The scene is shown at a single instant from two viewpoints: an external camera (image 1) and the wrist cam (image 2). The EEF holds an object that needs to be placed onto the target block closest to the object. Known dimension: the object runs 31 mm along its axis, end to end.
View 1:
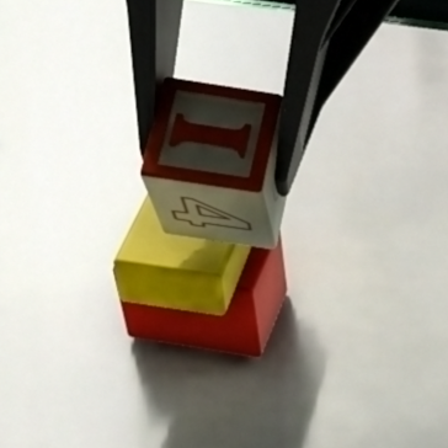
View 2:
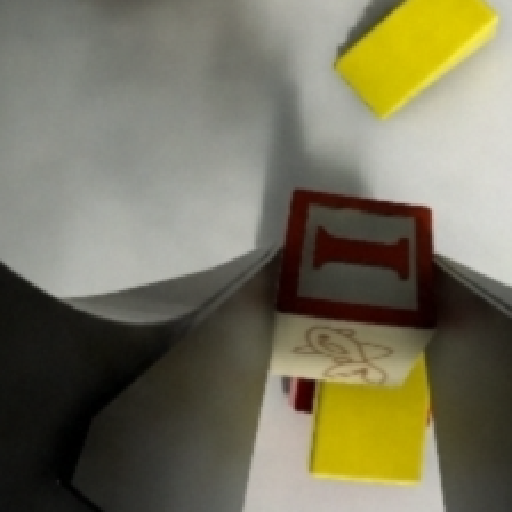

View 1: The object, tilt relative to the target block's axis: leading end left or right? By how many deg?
right, 6.1°

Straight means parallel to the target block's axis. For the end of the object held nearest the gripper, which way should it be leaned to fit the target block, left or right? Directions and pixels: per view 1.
right

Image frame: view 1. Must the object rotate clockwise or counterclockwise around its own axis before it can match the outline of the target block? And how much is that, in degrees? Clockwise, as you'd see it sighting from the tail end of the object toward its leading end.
clockwise, 0.8°

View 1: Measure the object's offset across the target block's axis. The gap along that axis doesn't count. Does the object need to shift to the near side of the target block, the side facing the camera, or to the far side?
far

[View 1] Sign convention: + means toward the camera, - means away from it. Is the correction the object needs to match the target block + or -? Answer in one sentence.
The correction is -.

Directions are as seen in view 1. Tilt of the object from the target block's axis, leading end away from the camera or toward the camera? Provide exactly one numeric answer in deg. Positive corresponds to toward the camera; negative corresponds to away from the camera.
-22.3

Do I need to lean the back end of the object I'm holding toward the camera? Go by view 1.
No.

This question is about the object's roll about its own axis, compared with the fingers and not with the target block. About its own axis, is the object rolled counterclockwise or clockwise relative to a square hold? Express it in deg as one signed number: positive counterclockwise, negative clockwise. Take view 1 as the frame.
-0.9

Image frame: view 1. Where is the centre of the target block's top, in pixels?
(197, 200)

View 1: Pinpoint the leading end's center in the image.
(230, 195)

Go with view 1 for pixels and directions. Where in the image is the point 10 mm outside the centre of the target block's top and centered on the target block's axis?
(194, 171)

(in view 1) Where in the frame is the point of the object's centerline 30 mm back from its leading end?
(212, 132)

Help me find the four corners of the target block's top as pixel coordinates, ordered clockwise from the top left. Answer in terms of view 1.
(174, 134), (273, 149), (221, 274), (111, 258)

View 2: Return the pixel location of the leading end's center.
(339, 325)

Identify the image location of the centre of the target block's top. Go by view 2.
(378, 370)

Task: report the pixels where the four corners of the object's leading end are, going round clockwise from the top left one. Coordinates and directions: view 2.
(283, 265), (401, 280), (401, 389), (268, 374)

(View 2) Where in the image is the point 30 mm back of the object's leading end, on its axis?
(360, 257)

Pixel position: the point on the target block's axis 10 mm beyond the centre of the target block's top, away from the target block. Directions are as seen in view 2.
(386, 370)

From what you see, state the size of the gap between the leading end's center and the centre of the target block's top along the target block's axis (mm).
10.9 mm

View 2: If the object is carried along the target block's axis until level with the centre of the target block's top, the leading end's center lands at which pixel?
(334, 327)

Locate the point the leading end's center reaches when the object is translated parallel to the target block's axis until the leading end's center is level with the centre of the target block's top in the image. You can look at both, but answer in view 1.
(233, 227)
